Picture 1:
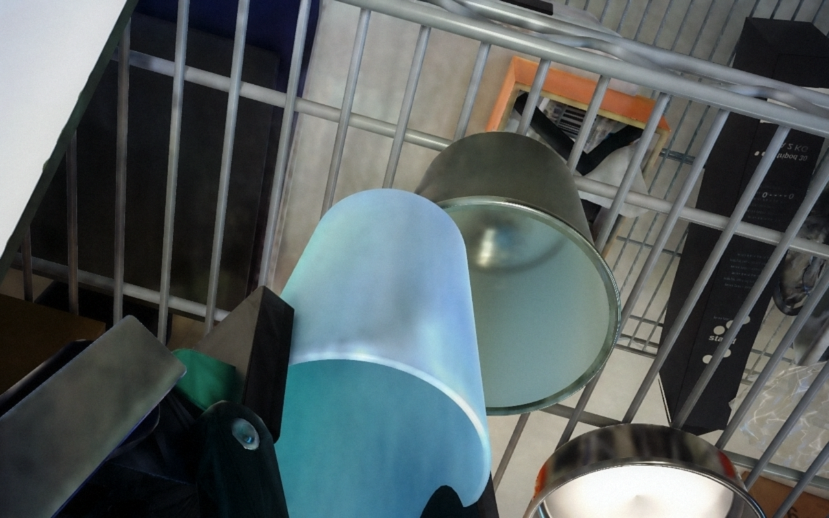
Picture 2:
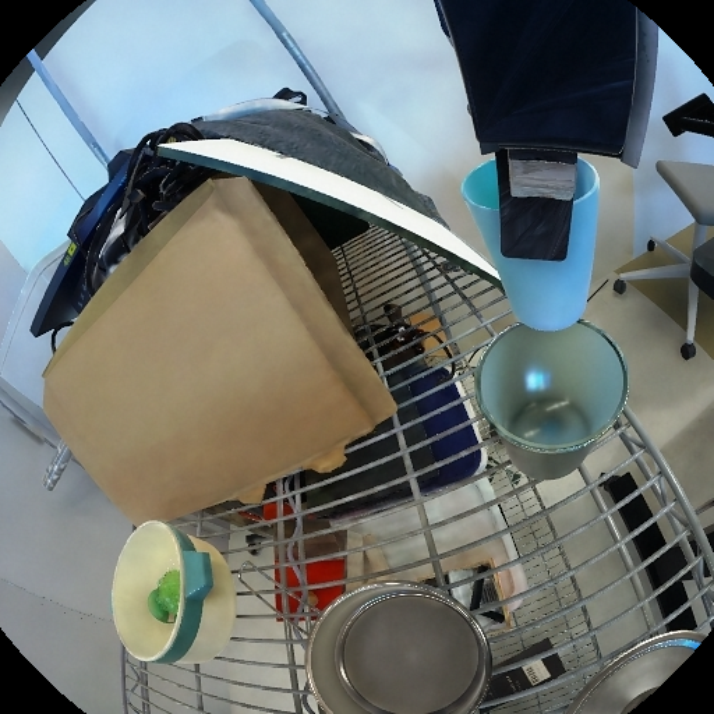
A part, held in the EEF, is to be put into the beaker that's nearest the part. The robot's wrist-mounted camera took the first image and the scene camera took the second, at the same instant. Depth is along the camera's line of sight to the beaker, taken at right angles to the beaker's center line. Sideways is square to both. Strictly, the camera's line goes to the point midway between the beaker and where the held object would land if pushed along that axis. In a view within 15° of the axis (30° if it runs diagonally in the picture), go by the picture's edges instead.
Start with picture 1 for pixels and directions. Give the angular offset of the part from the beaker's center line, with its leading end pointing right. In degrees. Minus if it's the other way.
-5

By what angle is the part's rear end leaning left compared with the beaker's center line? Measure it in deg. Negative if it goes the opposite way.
-5

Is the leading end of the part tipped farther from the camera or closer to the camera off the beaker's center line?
Closer

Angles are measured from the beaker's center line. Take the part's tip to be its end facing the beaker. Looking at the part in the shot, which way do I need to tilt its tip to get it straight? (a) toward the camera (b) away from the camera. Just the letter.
b

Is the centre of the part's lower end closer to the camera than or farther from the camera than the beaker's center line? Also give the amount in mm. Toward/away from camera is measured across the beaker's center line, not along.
21.6 mm closer

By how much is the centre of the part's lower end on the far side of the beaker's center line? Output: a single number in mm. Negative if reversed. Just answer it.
-21.6

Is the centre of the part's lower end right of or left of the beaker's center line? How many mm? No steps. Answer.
28.4 mm left

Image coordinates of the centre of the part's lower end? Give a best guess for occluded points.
[389, 253]

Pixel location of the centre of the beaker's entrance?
[484, 317]

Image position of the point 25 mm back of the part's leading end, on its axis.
[379, 315]

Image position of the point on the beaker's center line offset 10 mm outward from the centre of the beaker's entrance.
[482, 339]

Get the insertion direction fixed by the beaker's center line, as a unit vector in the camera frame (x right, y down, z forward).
[0.14, -0.53, 0.84]

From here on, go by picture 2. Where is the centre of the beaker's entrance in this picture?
[552, 372]

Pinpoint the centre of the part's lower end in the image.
[548, 300]

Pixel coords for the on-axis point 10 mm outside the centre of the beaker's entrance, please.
[552, 358]

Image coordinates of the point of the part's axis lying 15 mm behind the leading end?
[546, 278]

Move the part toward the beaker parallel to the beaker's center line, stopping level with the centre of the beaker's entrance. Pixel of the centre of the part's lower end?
[549, 316]

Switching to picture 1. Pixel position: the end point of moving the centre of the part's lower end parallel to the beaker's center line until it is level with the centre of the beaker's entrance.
[396, 232]
